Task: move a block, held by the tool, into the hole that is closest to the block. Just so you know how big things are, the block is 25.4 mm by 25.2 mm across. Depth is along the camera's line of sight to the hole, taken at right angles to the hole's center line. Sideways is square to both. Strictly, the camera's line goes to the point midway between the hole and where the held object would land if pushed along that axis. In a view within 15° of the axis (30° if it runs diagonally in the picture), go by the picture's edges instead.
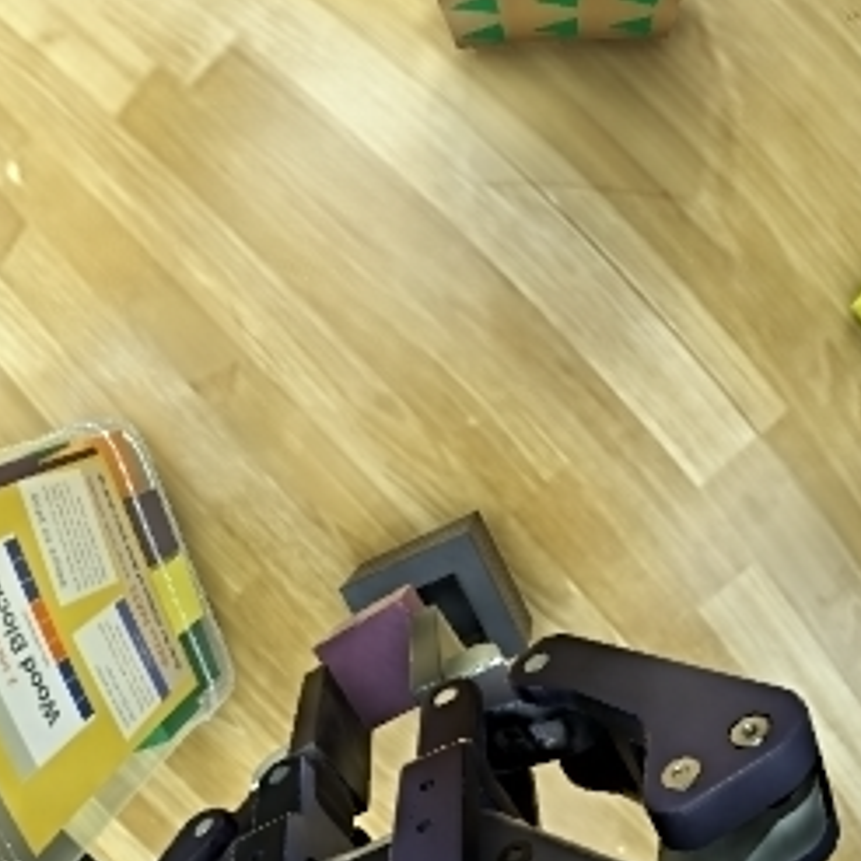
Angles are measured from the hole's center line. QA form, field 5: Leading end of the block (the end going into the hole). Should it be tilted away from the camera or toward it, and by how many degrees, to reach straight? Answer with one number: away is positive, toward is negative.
-12°

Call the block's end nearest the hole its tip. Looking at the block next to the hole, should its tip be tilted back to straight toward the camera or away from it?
Its tip should be tilted back toward the camera.

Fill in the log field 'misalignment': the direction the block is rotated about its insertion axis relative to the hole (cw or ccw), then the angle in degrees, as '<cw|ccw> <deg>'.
ccw 4

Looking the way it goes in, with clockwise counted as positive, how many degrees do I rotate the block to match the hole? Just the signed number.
+4

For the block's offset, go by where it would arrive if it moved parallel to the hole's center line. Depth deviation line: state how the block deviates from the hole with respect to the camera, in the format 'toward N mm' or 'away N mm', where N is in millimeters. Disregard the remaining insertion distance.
toward 3.8 mm

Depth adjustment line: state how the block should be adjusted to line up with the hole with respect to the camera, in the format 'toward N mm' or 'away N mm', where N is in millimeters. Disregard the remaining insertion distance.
away 3.8 mm

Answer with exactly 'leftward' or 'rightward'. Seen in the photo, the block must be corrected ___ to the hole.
rightward

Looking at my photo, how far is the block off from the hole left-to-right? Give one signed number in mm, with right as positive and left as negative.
-8.2 mm

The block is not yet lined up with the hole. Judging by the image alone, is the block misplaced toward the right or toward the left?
Toward the left
